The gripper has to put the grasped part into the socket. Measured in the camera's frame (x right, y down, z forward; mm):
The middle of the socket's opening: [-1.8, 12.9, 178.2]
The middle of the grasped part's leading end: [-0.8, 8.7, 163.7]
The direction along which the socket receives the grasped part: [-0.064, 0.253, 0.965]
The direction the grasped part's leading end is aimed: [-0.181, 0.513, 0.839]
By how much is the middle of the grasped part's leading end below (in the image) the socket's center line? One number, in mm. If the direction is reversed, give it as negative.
-0.3
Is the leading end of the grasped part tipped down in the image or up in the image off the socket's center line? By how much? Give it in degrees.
down, 16.5 deg
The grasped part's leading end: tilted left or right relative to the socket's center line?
left
